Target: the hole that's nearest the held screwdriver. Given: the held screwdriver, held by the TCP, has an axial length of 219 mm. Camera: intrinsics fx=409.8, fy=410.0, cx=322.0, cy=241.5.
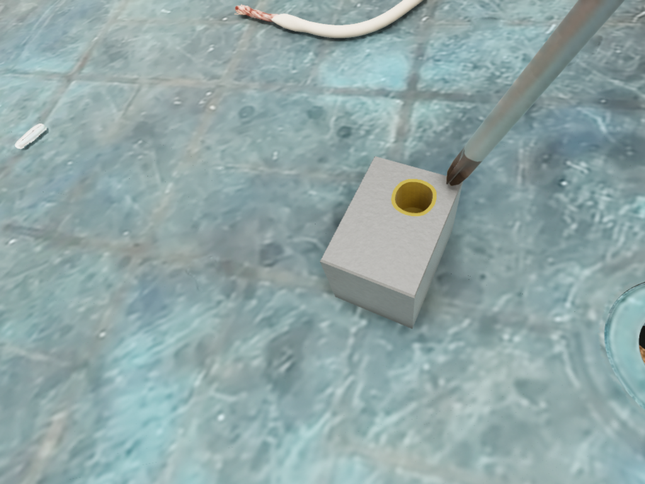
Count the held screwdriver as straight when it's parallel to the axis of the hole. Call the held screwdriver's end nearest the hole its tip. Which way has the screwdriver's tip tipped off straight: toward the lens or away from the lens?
Toward the lens, by 5°.
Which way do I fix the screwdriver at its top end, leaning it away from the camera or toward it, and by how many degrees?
Toward the camera, 5°
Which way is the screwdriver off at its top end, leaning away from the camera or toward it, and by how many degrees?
Away from the camera, 5°
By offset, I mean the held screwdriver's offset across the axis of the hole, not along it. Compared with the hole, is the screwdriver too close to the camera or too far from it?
Too far
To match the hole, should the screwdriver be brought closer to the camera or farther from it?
Closer
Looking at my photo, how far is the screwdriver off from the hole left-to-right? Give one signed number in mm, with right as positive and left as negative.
+9 mm
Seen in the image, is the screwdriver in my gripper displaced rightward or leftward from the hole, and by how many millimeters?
Rightward, 9 mm
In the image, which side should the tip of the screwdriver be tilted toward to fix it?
Right
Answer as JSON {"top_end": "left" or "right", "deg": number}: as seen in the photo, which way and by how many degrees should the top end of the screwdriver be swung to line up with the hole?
{"top_end": "left", "deg": 22}
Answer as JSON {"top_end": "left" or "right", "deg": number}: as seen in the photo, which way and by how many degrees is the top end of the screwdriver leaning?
{"top_end": "right", "deg": 22}
